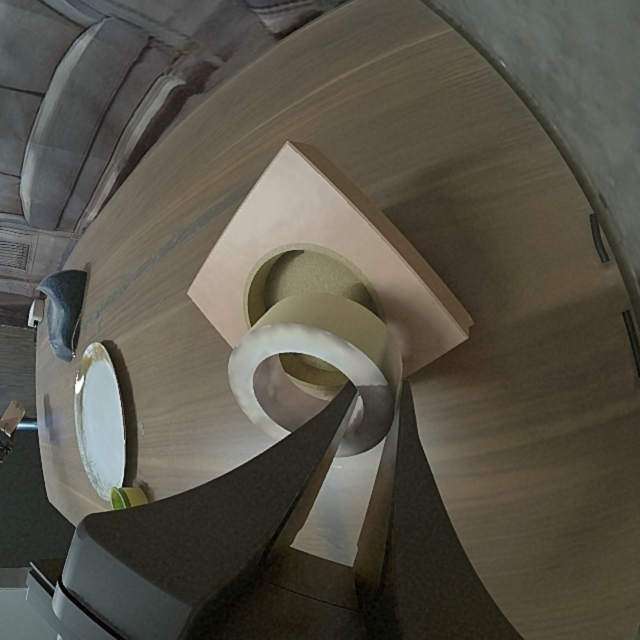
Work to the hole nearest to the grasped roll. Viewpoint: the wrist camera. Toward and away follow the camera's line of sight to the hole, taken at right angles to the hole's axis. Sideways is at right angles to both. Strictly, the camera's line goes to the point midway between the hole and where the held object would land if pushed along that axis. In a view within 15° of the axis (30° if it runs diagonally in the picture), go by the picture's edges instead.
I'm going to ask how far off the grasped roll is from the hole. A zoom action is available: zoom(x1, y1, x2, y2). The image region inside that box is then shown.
zoom(170, 150, 490, 470)
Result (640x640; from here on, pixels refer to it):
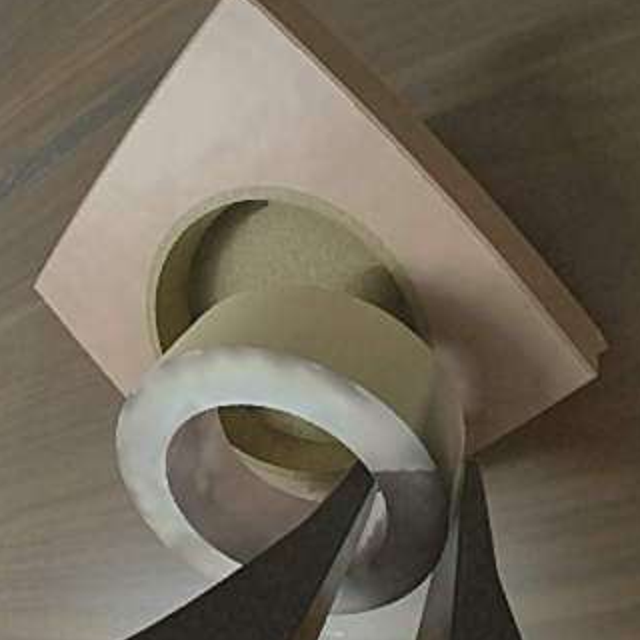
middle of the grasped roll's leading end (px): (310, 426)
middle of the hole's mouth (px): (275, 346)
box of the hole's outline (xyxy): [155, 199, 420, 472]
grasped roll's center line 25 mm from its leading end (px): (273, 498)
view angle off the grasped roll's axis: 40°
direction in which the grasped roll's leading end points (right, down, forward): [0.31, -0.47, 0.83]
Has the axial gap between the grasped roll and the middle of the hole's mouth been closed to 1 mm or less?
no
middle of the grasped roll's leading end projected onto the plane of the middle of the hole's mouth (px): (335, 396)
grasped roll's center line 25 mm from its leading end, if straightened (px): (259, 488)
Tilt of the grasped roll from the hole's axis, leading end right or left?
left
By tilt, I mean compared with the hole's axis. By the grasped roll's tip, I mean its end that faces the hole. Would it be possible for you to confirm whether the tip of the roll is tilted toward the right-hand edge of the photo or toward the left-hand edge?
It is tilted toward the left-hand edge.
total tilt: 8°
